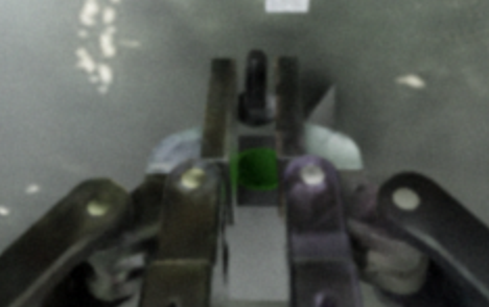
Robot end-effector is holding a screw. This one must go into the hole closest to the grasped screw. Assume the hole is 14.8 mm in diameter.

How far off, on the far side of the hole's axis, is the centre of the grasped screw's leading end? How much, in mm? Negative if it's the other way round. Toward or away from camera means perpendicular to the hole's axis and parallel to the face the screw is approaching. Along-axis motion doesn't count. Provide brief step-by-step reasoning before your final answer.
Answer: Leading end at (254, 118), hole at (260, 168)
Gap along the axis ≈ 15.4 mm
Pushed straight in, it lands at (255, 162)
Its miss has a component of 5.3 px away from the camera
Scale that way ≈ 2.4 px/mm
Offset = 5.3 / 2.4 = 2.2 mm
Answer: +2.2
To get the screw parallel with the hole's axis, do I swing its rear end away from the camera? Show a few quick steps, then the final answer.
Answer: If it were straight, the screw would be seen about 54° from end-on
It's seen about 50° from end-on
Its rear end leans 54 - 50 = 4° towards the camera, so its leading end points away from the camera
Answer: yes
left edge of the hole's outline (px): (235, 168)
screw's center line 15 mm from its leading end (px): (255, 74)
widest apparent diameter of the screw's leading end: 40 px
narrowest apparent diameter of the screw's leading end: 27 px
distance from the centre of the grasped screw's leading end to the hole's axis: 2.8 mm
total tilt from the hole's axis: 4°
